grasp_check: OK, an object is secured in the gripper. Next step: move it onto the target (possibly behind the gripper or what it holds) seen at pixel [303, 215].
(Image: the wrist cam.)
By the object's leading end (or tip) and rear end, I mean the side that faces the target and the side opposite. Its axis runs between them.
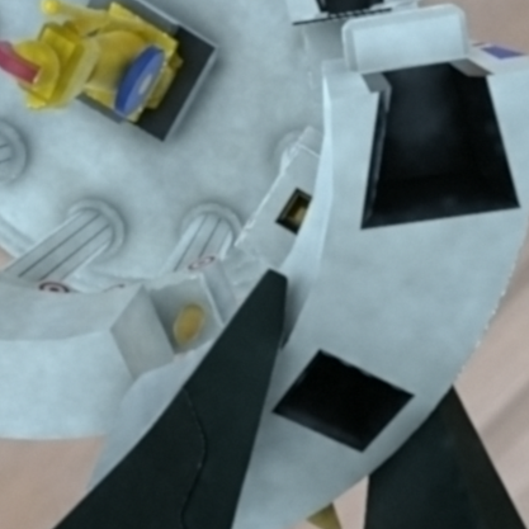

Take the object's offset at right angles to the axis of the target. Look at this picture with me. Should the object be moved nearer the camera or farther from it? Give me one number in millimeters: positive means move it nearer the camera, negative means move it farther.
+2.0 mm
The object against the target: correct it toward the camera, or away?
toward the camera
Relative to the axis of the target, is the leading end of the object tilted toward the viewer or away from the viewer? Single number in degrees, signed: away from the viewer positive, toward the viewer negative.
-10
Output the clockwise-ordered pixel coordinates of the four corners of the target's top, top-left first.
(298, 144), (369, 187), (307, 281), (239, 242)
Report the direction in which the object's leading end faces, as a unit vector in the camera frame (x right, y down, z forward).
[0.00, -0.42, 0.91]
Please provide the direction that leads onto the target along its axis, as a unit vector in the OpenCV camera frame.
[0.00, -0.26, 0.97]
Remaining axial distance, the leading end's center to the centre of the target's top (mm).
41.3 mm
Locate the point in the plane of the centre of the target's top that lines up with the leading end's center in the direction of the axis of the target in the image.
(303, 222)
